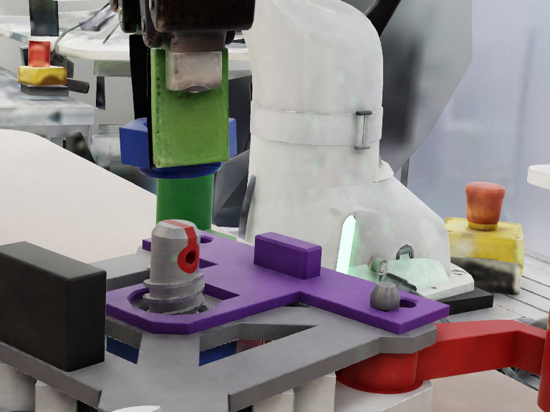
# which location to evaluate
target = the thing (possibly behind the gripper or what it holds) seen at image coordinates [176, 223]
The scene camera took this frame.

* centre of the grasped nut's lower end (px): [180, 170]

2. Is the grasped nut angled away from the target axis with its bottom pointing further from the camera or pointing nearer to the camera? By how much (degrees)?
further, 1 degree
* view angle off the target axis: 76 degrees
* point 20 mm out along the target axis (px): [178, 163]
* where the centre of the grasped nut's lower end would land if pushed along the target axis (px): [178, 216]

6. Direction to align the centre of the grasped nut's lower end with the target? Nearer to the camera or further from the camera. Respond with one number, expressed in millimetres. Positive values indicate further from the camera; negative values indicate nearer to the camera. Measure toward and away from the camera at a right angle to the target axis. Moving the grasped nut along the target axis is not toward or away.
-9.2

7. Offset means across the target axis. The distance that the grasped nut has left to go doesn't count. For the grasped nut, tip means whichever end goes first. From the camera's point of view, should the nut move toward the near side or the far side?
Toward the near side.
